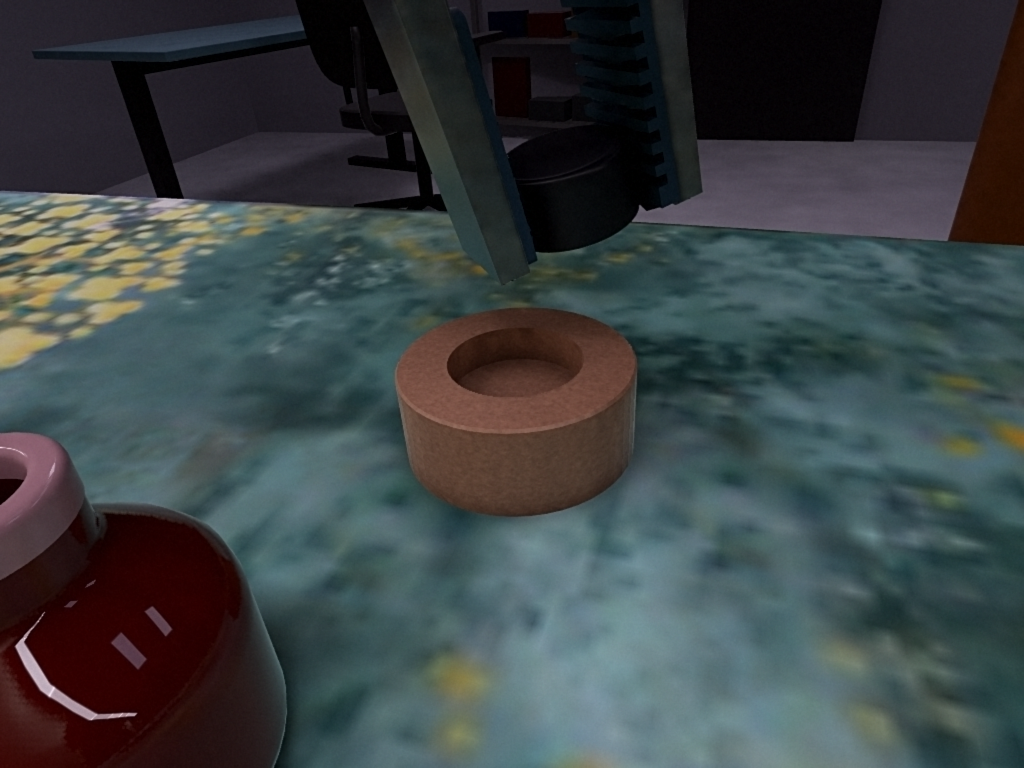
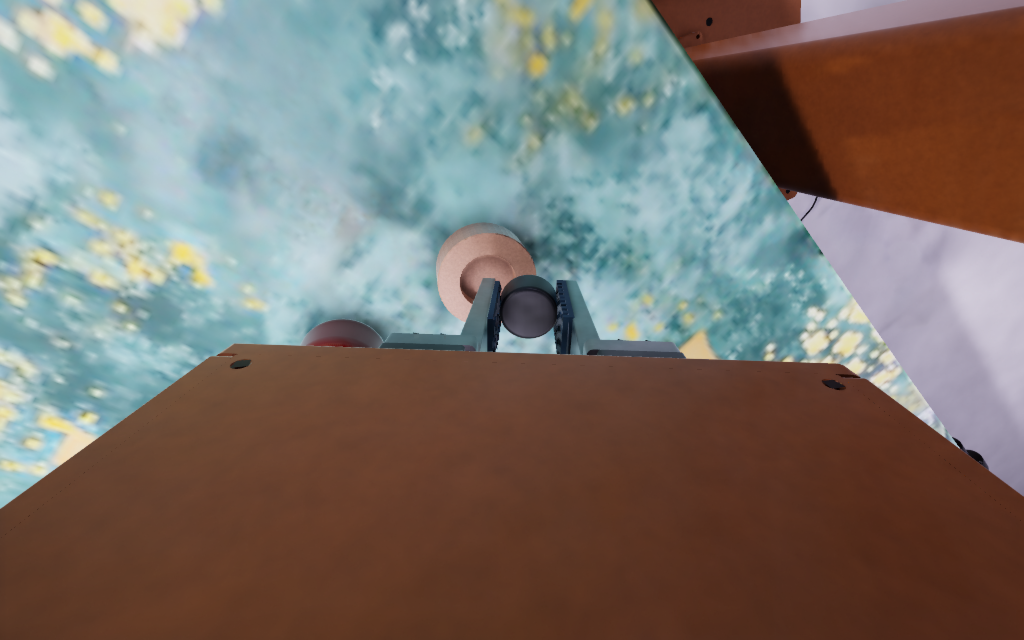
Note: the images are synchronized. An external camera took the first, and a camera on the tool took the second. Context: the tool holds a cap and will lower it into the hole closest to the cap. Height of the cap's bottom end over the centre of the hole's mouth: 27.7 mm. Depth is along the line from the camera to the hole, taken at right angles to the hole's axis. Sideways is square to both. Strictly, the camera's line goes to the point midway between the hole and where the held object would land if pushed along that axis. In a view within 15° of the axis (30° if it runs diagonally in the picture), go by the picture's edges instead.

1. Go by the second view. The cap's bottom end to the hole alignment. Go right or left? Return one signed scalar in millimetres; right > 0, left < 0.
-13.7
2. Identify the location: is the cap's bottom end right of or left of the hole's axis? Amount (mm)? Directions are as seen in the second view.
right, 13.7 mm
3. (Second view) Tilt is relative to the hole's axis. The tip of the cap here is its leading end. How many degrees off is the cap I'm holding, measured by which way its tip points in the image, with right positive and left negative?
13°
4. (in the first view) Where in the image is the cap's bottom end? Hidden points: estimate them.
[573, 218]
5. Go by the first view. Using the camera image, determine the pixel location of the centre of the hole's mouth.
[515, 359]
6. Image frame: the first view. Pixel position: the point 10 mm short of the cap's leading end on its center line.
[562, 171]
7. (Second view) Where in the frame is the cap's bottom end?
[528, 300]
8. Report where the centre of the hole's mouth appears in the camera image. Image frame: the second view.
[488, 282]
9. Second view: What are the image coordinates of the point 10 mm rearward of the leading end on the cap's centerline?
[528, 310]
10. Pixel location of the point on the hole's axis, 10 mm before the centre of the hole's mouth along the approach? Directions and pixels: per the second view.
[491, 289]
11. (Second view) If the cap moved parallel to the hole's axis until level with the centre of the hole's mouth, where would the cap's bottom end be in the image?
[516, 278]
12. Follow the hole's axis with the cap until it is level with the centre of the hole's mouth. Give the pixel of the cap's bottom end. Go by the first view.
[575, 341]
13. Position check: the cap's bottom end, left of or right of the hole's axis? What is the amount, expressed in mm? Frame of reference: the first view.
right, 13.0 mm
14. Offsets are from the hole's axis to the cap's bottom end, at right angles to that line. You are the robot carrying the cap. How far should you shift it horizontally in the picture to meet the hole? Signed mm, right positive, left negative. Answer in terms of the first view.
-13.0 mm
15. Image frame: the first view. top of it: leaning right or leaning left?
left
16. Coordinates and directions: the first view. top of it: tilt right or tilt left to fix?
right
